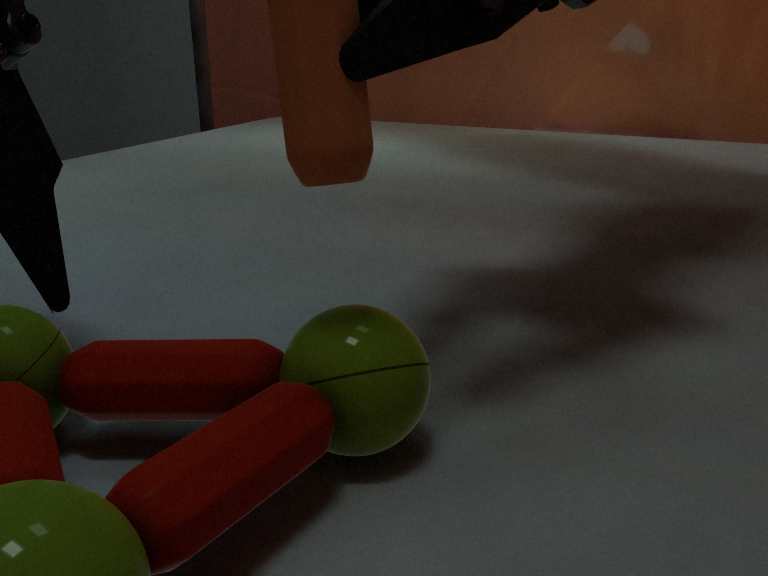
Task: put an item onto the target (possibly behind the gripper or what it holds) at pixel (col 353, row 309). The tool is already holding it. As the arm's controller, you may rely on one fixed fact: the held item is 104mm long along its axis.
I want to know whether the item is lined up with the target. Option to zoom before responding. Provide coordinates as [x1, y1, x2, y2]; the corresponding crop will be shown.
[190, 90, 490, 390]
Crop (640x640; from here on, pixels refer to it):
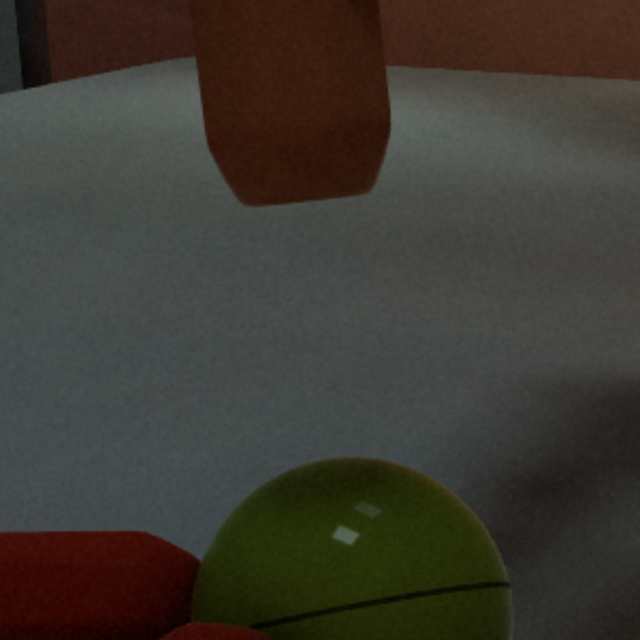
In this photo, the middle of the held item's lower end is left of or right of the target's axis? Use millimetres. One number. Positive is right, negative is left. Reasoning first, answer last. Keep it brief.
Lower end at (338, 469), target at (348, 468)
Gap along the axis ≈ 3.1 mm
Pushed straight on, it lands at (339, 498)
Its miss has a component of 9.5 px left
Scale that way ≈ 9.81 px/mm
Offset = 9.5 / 9.81 = 1.0 mm
So: -1.0
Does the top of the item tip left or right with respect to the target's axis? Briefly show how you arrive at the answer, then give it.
Lower end at (338, 469)
30 mm back along its center line: (303, 164)
If it were straight, that would be at (328, 168)
The difference has a component of 25.6 px left
At about 10.57 px/mm, that's 25.6 / 10.57 = 2.4 mm
Its top leans asin(2.4 / 30) = 5° that way, so its lower end points right
So: Left
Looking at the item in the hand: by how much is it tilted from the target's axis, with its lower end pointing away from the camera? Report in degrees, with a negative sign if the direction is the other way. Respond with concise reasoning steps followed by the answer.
If it were straight, the item would be seen about 69° from end-on
It's seen about 81° from end-on
Its top leans 81 - 69 = 12° farther from the camera, so its lower end points closer to the camera
So: -12
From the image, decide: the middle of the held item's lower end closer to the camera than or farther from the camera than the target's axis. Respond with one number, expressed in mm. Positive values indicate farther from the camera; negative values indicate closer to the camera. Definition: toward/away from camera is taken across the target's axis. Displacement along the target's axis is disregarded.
-8.2
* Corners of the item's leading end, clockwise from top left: (239, 464), (434, 442), (450, 475), (229, 500)
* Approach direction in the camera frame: [0.01, 0.94, 0.34]
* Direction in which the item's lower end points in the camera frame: [0.11, 0.98, 0.14]
